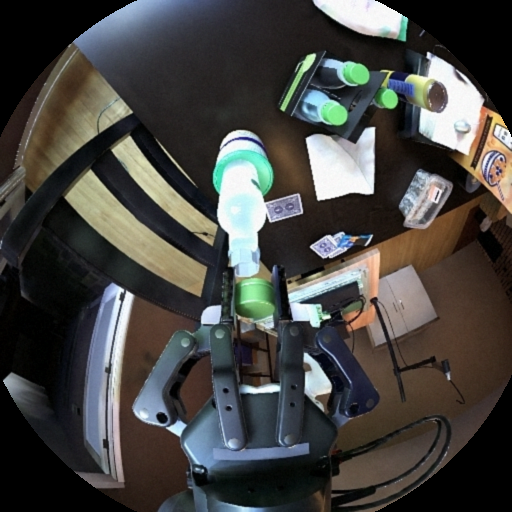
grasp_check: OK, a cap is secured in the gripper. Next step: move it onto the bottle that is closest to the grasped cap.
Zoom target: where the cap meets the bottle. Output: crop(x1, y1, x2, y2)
crop(190, 230, 290, 330)
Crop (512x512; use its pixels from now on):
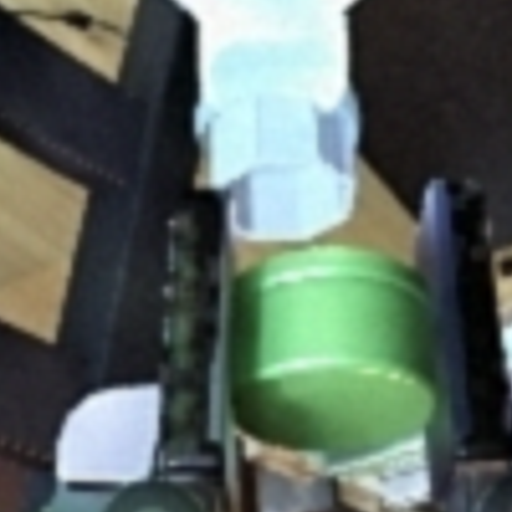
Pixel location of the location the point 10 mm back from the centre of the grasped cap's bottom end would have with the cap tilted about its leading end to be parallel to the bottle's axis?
[335, 371]
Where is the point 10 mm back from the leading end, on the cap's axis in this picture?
[330, 371]
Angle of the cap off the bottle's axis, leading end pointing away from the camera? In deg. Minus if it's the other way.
+1
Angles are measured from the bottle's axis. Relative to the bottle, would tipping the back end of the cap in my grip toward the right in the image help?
Yes
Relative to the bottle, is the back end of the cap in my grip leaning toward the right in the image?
No
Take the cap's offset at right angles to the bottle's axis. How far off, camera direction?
4.8 mm too close to the camera.
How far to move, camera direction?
4.8 mm away from the camera.
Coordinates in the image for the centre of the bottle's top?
[282, 201]
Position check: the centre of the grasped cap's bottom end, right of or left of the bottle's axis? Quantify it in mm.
right, 5.2 mm
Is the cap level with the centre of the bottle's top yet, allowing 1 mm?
no
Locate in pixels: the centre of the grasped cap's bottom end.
[328, 304]
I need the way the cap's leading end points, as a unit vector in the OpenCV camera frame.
[-0.03, -0.76, 0.65]
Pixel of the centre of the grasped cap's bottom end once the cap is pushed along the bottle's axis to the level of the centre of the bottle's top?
[316, 178]
